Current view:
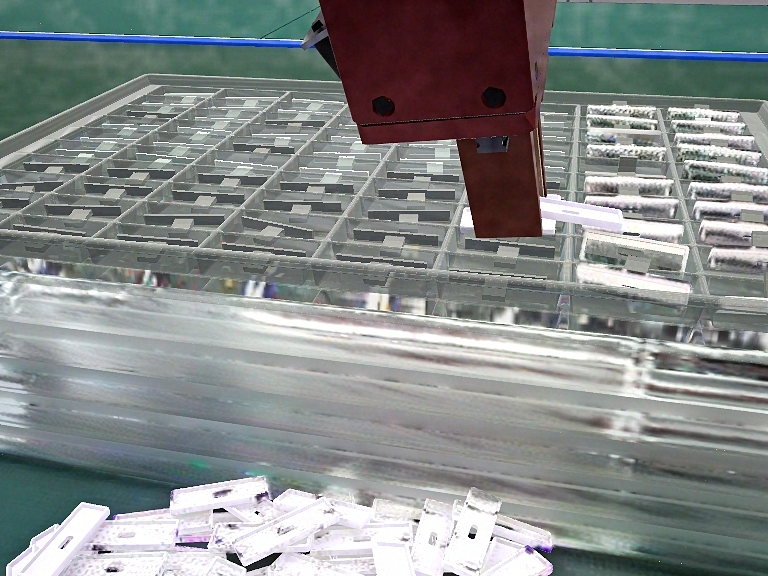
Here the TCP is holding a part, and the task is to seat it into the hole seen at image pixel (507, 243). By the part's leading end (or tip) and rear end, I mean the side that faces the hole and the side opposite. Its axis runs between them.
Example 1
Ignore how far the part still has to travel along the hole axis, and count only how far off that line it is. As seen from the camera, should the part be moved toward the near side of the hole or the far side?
near

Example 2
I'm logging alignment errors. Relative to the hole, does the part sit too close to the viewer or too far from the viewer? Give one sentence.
It sits too far from the viewer.
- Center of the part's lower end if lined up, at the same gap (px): (508, 218)

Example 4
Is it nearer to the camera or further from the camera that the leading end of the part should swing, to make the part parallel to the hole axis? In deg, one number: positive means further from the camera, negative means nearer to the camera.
-1

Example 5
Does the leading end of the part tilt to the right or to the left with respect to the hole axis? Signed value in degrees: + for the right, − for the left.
-6

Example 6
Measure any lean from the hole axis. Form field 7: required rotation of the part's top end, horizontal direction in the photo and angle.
Left, 6°
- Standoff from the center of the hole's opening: 9.9 mm

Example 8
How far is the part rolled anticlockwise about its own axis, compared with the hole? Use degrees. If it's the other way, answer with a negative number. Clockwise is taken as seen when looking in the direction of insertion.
2
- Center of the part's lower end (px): (569, 216)
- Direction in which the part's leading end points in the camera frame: [-0.09, 0.86, 0.51]
